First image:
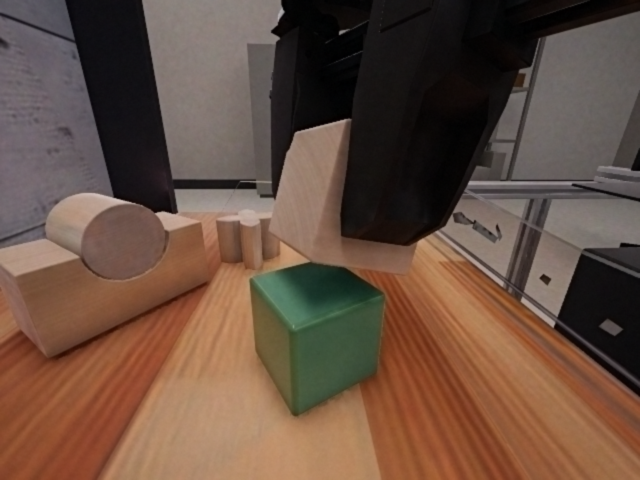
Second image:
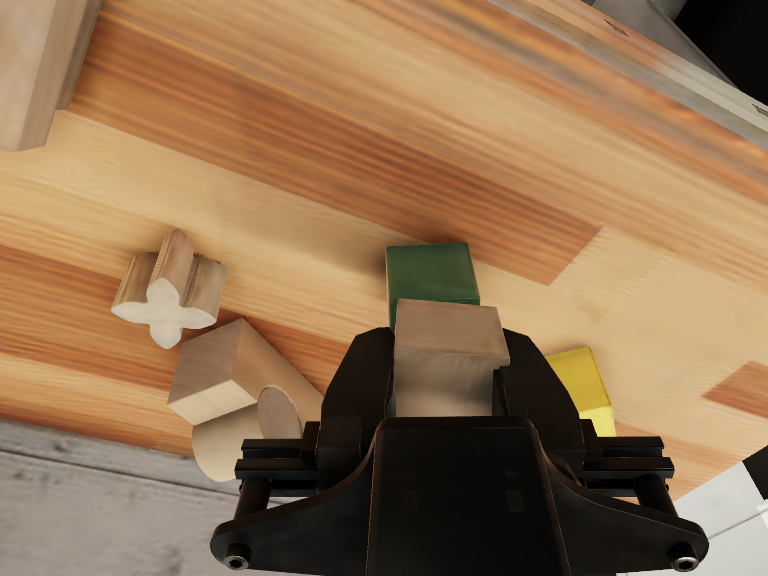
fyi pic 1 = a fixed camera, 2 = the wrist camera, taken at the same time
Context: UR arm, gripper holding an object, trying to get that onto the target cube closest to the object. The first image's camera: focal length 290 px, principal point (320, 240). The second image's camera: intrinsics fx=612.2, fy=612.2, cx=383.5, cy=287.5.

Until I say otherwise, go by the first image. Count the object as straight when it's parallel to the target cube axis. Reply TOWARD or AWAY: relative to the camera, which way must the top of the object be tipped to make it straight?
TOWARD

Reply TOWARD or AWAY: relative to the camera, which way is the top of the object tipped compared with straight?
AWAY

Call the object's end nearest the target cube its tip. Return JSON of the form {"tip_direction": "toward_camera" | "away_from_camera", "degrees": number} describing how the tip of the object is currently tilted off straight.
{"tip_direction": "toward_camera", "degrees": 14}

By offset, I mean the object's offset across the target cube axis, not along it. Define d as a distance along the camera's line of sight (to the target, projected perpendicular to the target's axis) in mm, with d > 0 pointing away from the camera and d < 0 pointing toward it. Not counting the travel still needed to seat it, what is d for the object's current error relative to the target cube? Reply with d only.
1.5

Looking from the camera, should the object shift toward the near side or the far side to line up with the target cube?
Near side

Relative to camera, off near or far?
Far

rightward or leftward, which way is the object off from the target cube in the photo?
rightward

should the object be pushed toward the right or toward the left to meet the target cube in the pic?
toward the left

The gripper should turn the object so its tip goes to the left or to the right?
So the tip goes to the right.

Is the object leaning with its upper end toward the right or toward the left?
Its upper end is leaning toward the right.
